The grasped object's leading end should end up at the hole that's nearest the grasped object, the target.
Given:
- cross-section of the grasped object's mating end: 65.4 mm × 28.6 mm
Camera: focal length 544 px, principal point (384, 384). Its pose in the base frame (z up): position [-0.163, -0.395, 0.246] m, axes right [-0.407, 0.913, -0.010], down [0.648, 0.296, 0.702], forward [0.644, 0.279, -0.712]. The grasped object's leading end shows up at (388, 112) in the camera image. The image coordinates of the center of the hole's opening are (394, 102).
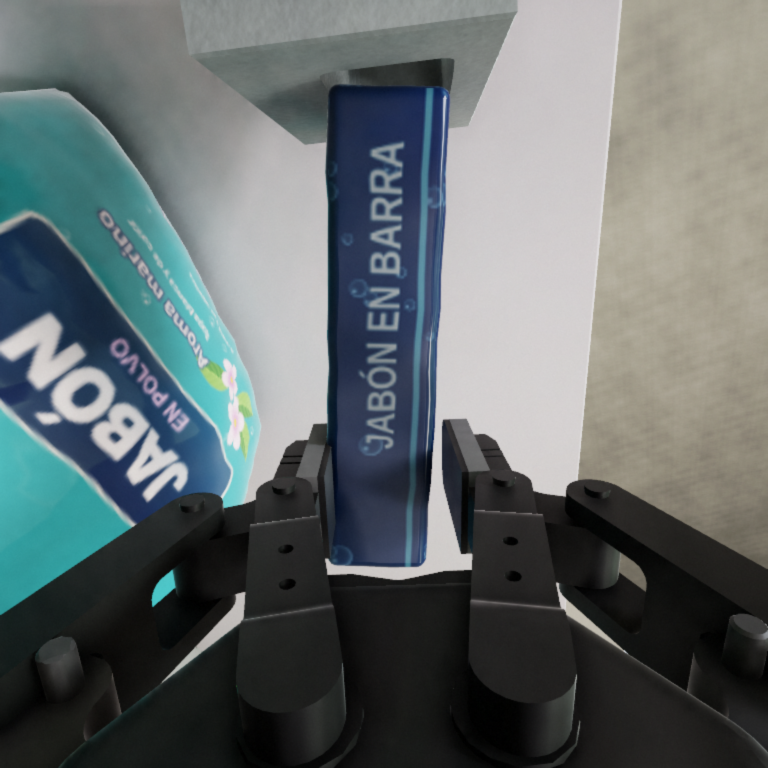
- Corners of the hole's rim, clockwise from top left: (316, 73), (457, 56), (444, 120), (353, 131)
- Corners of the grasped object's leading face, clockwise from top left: (328, 78), (451, 82), (427, 135), (346, 132)
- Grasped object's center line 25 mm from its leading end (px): (385, 207)
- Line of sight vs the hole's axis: 78°
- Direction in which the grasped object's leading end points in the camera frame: [0.03, -0.97, -0.26]
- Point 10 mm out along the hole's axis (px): (397, 141)
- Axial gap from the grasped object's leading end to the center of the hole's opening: 2.7 mm
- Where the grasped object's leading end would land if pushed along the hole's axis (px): (387, 102)
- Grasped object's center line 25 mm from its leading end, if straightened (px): (396, 207)
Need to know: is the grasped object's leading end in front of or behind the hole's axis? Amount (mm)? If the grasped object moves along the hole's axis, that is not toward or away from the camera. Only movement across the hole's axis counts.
In front, 0.9 mm
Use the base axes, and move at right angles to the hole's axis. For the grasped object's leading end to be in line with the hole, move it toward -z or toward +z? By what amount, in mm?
-z, 0.8 mm
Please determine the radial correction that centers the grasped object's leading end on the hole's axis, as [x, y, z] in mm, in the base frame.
[-0.5, 1.8, -0.8]
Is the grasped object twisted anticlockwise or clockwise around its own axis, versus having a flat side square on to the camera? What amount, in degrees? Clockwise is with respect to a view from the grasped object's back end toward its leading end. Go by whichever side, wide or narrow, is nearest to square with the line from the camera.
0°
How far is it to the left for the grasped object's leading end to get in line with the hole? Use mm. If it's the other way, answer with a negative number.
-1.9
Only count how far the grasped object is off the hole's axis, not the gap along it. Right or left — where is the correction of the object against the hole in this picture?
Right
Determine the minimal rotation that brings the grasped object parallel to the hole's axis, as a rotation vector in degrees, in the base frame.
[-3, -2, 6]
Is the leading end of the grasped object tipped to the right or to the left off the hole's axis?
Right
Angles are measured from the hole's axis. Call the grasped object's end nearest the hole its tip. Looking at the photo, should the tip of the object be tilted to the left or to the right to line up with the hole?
To the left.
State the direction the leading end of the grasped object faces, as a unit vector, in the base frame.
[-0.80, -0.33, -0.49]
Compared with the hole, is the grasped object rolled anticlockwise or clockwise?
Clockwise
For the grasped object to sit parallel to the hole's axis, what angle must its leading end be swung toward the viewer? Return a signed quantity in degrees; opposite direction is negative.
0
